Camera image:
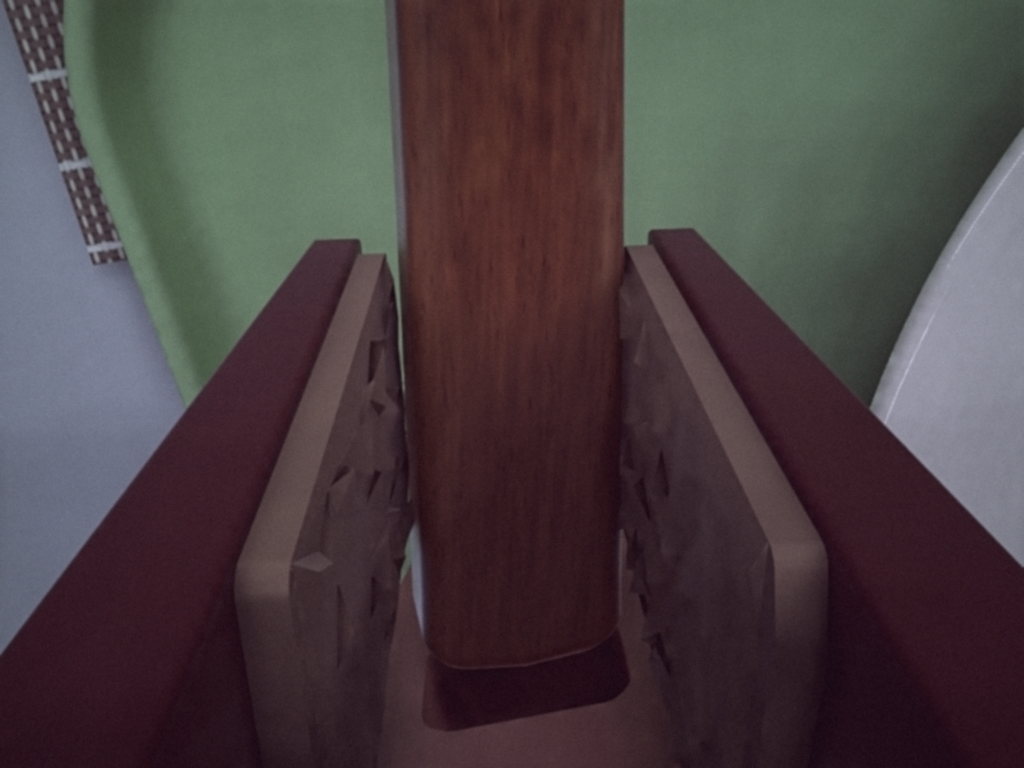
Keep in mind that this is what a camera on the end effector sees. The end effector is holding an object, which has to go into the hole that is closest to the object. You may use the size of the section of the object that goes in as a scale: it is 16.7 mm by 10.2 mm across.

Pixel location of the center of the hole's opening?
[523, 670]
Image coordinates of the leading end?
[517, 640]
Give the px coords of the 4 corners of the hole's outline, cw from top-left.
[427, 646], [616, 609], [635, 696], [418, 738]
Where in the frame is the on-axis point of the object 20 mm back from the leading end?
[511, 432]
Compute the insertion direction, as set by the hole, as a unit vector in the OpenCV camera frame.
[0.21, 0.90, 0.37]
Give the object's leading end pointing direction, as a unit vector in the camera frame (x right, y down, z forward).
[0.03, 0.92, 0.38]
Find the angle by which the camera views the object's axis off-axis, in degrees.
52°
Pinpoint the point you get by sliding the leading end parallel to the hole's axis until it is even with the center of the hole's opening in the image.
[526, 674]
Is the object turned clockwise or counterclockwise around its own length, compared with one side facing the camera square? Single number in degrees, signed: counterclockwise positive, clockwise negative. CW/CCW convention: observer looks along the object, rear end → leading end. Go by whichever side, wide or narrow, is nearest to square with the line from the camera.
+12
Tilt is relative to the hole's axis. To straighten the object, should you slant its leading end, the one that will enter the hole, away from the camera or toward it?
toward
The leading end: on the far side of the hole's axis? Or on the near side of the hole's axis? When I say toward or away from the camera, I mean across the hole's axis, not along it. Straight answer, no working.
near side
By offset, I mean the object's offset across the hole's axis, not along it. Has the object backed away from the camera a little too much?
No
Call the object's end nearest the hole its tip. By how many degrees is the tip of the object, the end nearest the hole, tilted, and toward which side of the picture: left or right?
11° to the left
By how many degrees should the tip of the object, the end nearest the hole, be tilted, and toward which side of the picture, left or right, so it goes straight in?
11° to the right
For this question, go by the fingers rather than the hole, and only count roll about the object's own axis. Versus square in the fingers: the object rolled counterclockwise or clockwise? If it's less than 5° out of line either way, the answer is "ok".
counterclockwise
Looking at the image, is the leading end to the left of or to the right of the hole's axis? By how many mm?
right, 0.2 mm
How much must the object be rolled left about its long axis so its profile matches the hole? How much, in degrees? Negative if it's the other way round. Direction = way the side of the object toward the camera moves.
+11
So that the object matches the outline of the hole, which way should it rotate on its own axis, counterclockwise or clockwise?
clockwise
